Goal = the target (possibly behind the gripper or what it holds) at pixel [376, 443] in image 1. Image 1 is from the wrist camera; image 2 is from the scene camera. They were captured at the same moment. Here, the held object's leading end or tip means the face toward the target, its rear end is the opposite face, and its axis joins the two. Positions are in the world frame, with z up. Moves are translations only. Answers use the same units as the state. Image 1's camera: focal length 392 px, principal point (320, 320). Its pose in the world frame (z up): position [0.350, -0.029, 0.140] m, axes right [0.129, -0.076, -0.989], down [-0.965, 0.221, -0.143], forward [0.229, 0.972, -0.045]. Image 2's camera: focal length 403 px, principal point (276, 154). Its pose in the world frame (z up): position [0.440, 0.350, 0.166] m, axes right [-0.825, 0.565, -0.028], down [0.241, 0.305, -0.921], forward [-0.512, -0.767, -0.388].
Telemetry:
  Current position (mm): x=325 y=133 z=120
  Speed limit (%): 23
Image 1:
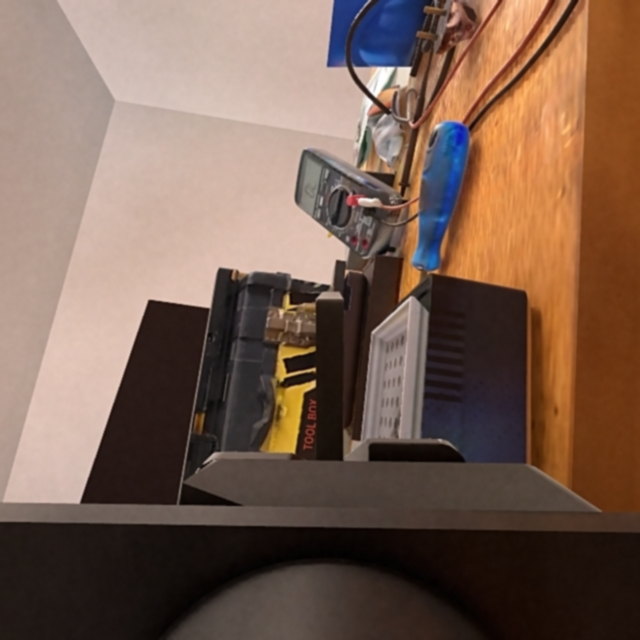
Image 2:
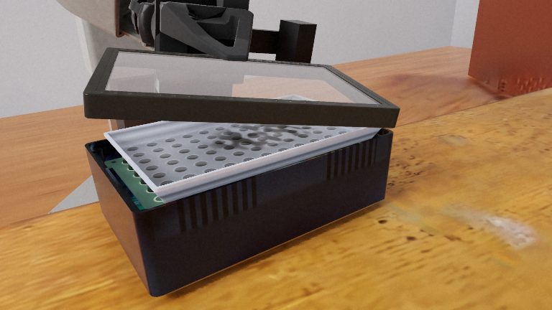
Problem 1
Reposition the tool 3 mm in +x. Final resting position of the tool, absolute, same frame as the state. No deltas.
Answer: x=328 y=133 z=120
